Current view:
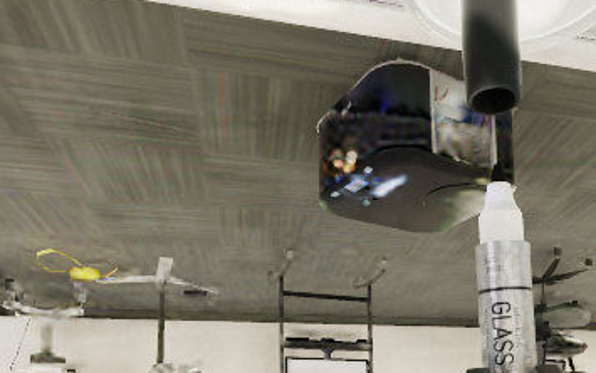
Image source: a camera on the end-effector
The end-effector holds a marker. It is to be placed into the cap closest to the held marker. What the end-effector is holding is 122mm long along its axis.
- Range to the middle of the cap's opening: 19.5 cm
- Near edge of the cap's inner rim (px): (493, 87)
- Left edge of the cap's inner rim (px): (471, 103)
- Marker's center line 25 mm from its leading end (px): (502, 249)
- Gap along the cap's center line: 20.4 mm
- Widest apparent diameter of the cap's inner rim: 46 px
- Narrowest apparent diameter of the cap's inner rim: 25 px
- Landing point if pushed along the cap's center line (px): (493, 97)
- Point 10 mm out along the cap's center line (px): (495, 132)
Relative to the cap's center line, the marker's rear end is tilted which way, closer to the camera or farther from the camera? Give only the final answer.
Farther
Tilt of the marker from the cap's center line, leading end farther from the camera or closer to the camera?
Closer
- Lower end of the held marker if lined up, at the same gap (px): (497, 166)
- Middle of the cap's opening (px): (493, 101)
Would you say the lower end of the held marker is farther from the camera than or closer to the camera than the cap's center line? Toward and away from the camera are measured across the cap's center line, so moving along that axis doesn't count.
Closer
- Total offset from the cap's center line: 1.7 mm
